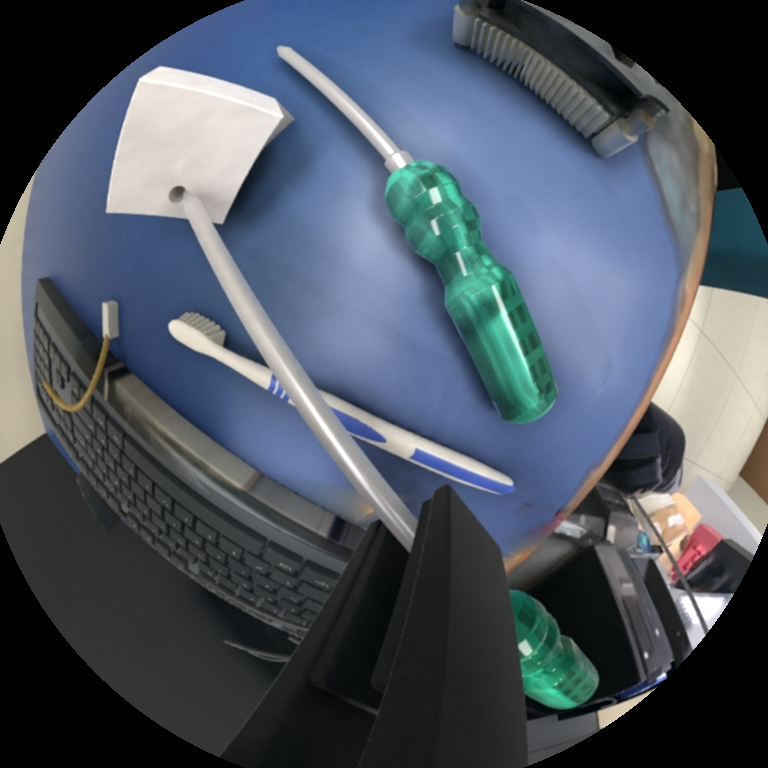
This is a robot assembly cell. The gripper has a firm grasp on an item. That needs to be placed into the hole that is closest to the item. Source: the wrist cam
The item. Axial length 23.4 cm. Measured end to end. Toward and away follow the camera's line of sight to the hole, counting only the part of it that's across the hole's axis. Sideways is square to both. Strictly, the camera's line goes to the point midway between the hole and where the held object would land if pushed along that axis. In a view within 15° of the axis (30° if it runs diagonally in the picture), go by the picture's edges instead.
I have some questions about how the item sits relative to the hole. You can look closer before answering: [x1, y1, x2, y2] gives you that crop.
[130, 150, 230, 250]
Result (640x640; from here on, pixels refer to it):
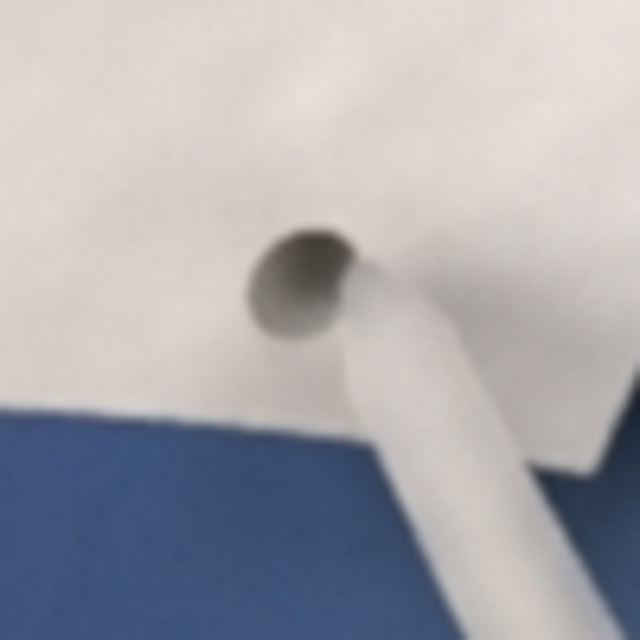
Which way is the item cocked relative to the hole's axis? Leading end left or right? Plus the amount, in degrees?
left, 18 deg
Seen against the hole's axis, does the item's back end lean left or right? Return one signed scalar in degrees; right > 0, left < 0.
18
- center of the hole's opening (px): (304, 285)
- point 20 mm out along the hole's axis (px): (265, 500)
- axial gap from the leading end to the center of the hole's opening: 1.5 mm
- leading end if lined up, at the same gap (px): (301, 299)
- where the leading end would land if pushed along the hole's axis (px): (360, 260)
